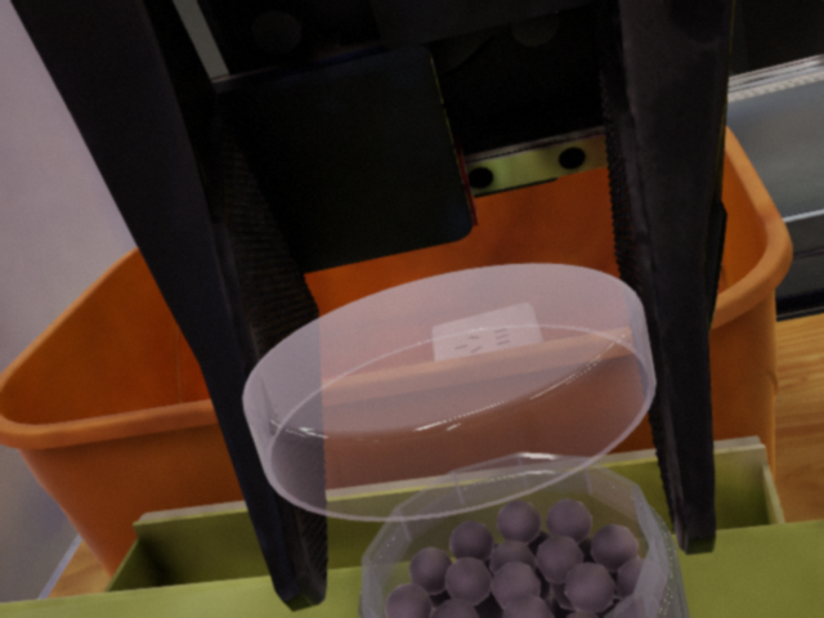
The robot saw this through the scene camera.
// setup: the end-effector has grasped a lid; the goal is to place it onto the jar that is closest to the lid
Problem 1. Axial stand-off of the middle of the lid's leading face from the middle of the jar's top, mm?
34.2 mm

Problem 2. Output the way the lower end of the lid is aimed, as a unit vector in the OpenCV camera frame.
[0.24, 0.92, 0.32]

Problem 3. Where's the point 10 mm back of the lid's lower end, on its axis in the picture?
[439, 346]

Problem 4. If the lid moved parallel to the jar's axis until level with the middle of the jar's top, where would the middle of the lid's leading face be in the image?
[505, 574]

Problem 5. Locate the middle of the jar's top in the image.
[504, 546]

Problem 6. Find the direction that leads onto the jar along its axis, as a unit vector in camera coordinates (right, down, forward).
[0.27, 0.87, 0.42]

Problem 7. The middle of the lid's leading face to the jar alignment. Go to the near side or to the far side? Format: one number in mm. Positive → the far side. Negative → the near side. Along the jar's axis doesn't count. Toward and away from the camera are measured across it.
6.9

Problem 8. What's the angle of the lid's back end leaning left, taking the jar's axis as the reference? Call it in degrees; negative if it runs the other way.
-2

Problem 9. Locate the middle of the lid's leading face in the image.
[454, 406]

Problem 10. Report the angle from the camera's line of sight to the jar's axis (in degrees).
50°

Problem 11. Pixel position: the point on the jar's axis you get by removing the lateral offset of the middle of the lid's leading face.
[455, 382]

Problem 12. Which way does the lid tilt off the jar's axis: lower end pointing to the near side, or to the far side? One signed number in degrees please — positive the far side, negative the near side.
-6

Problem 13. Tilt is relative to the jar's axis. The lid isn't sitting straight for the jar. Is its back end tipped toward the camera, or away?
Away
